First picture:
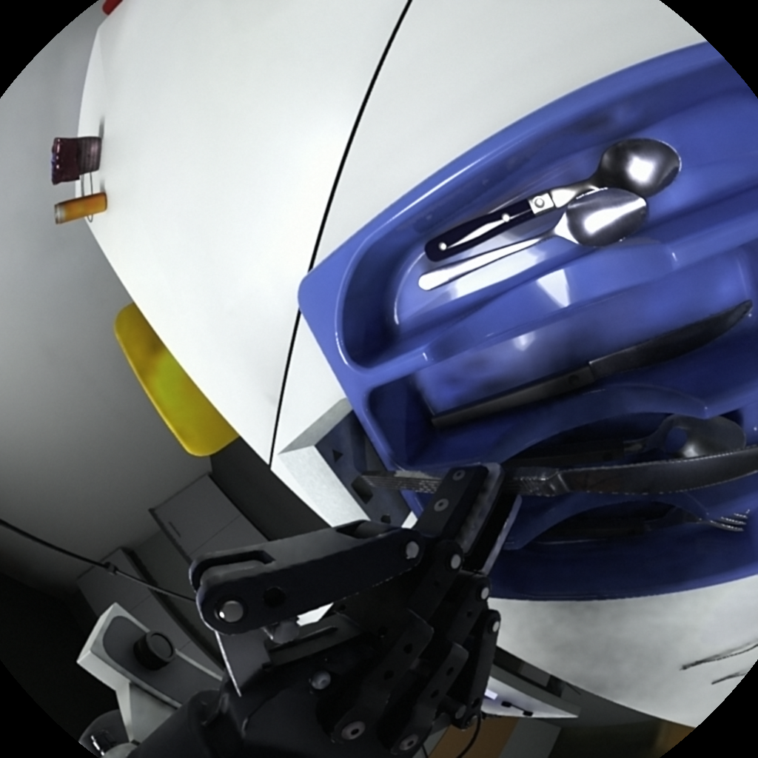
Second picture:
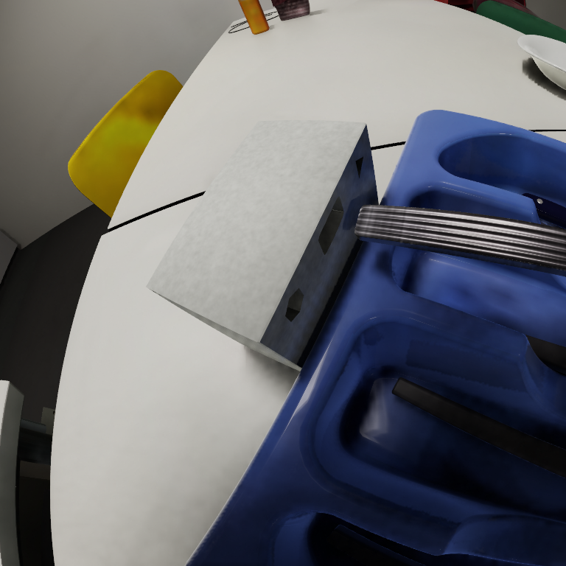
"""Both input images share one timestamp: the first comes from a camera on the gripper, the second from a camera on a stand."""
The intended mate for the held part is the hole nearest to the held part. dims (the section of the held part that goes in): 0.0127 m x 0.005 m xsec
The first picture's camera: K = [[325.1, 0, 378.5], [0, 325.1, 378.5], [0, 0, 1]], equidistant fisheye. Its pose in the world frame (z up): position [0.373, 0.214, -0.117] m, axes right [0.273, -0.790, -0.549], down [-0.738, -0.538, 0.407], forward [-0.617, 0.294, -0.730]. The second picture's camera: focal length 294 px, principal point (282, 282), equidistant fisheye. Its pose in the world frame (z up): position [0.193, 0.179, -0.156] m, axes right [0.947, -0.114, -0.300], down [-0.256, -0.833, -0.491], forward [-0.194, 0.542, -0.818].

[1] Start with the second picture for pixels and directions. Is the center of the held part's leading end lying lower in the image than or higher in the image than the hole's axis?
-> higher
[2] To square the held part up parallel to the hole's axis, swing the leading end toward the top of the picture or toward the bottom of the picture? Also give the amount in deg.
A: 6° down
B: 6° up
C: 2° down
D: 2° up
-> B
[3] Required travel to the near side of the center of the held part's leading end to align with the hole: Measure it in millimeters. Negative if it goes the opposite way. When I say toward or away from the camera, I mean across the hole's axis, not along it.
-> 6.4
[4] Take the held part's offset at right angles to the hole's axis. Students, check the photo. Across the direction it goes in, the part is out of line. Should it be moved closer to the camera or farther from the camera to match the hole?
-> Closer
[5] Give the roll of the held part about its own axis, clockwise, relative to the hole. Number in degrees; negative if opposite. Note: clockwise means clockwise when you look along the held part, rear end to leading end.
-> -10
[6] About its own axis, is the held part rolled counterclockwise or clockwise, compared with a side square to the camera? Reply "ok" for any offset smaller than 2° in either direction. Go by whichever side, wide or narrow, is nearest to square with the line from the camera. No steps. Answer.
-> clockwise
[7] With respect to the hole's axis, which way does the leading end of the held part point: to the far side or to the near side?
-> far side
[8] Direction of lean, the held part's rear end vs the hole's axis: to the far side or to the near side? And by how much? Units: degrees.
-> near side, 9°
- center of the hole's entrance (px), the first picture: (362, 489)
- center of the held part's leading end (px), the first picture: (367, 478)
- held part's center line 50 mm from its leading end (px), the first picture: (421, 482)
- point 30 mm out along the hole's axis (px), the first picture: (396, 487)
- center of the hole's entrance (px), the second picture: (332, 225)
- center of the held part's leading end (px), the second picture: (359, 222)
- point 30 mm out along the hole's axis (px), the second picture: (424, 247)
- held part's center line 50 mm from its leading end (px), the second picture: (514, 243)
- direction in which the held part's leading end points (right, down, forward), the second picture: [-0.77, -0.18, 0.61]
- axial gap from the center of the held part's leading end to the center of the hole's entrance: 6.9 mm
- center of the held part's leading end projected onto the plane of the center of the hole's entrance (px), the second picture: (340, 218)
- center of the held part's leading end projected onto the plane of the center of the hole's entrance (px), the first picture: (360, 479)
